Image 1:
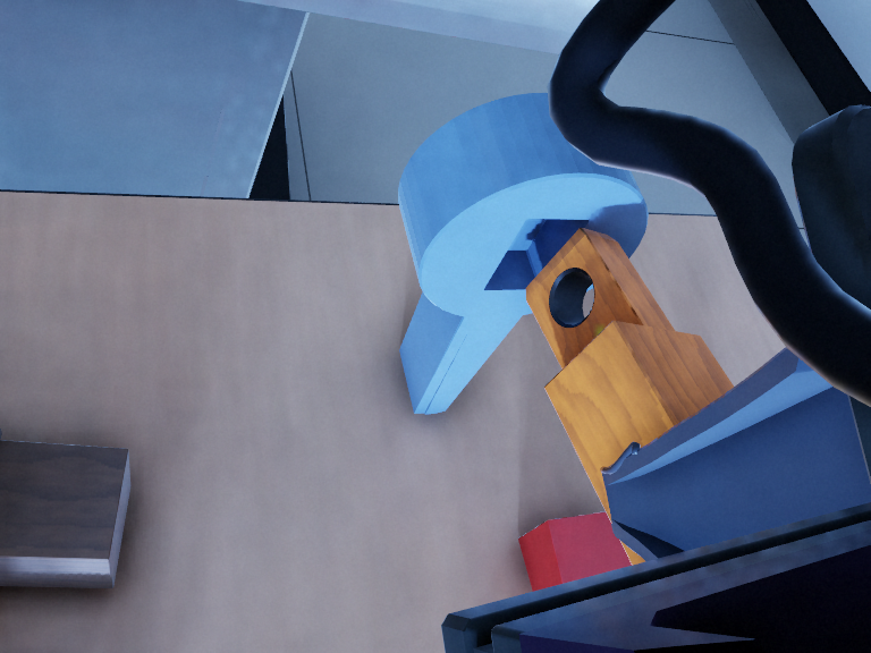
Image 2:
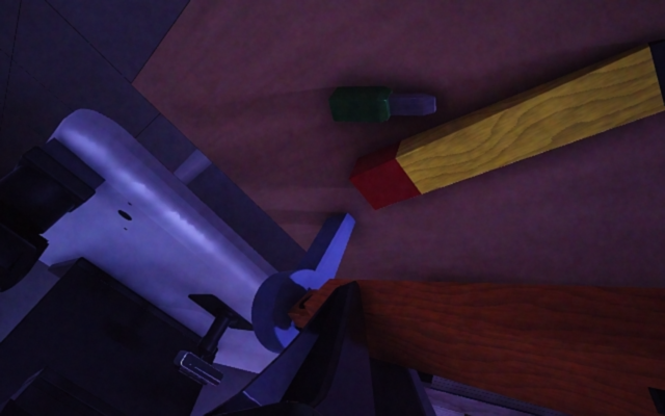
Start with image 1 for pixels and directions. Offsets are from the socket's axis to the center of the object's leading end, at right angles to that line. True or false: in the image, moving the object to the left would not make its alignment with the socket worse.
True
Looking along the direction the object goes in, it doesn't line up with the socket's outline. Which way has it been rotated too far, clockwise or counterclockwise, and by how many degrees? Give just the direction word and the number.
clockwise 18
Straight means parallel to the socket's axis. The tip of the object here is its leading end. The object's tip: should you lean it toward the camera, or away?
toward
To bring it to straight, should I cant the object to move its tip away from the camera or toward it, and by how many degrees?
Tip toward the camera, 4°
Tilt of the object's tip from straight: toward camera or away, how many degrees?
Away, 4°
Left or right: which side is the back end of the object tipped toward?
Right
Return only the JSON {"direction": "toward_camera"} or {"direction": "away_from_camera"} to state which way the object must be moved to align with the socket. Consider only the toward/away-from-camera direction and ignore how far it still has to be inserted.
{"direction": "toward_camera"}
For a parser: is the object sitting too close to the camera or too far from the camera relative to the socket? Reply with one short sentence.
It is too far from the camera.
